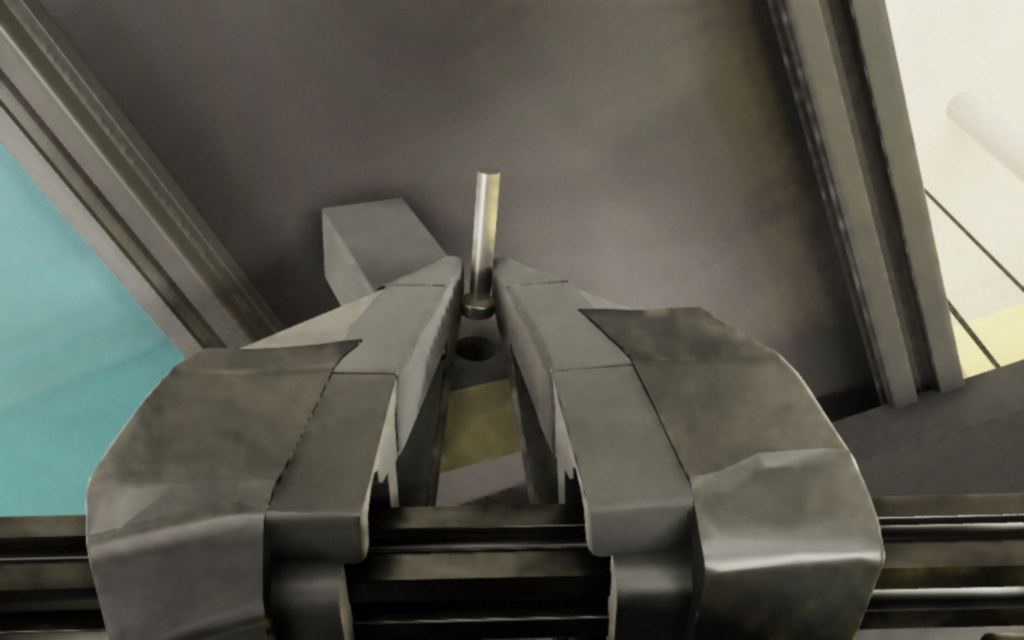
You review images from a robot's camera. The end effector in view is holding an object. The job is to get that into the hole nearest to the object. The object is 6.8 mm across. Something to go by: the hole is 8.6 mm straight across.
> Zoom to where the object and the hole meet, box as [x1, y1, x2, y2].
[280, 120, 590, 430]
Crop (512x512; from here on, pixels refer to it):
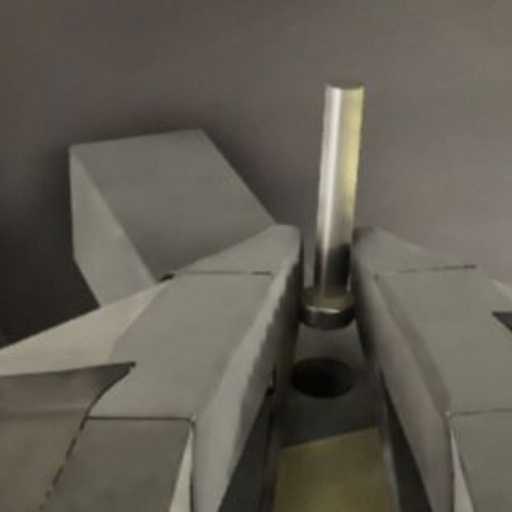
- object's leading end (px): (325, 318)
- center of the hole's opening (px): (322, 377)
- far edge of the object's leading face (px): (326, 304)
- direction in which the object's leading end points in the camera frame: [-0.08, 0.87, 0.48]

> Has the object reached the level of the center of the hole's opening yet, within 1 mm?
no
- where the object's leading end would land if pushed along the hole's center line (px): (320, 390)

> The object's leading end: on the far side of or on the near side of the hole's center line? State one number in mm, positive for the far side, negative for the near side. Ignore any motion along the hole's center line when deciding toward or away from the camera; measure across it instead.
-2.7

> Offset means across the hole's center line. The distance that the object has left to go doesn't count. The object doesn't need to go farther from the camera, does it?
Yes, it does.

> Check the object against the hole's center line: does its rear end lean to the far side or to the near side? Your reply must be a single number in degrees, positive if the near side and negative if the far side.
-5

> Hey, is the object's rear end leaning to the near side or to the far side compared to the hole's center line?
far side
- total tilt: 5 degrees
